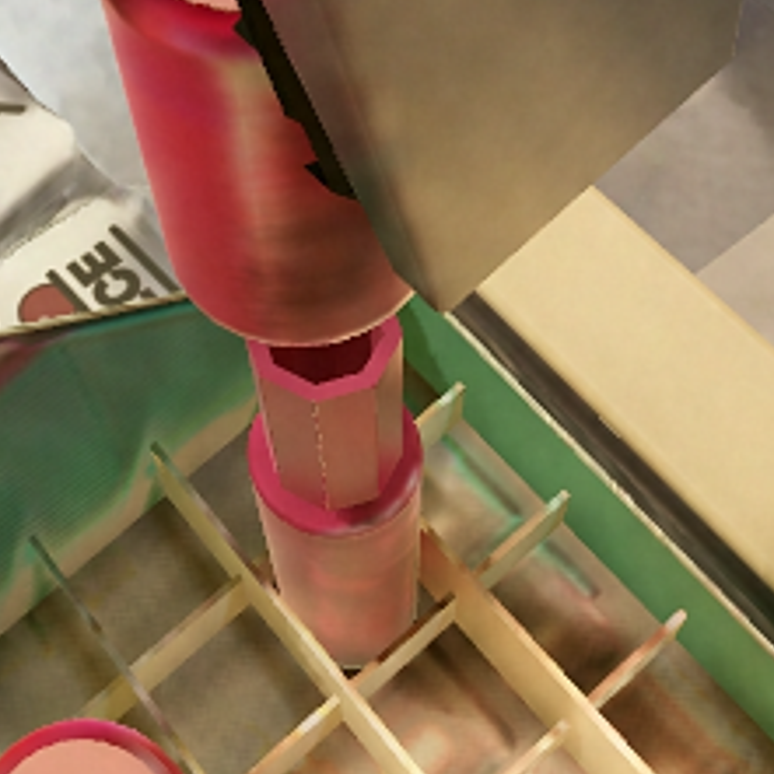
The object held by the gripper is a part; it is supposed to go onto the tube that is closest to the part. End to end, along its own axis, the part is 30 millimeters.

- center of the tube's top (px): (320, 328)
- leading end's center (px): (299, 229)
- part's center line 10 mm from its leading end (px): (289, 141)
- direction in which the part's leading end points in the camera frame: [0.19, 0.53, 0.83]
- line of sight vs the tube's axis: 26°
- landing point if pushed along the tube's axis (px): (319, 397)
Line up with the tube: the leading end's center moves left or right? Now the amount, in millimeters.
right, 0.7 mm
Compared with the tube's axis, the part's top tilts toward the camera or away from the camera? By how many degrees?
away, 1°
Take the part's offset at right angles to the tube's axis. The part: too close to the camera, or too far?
Too close
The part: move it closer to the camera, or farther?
Farther
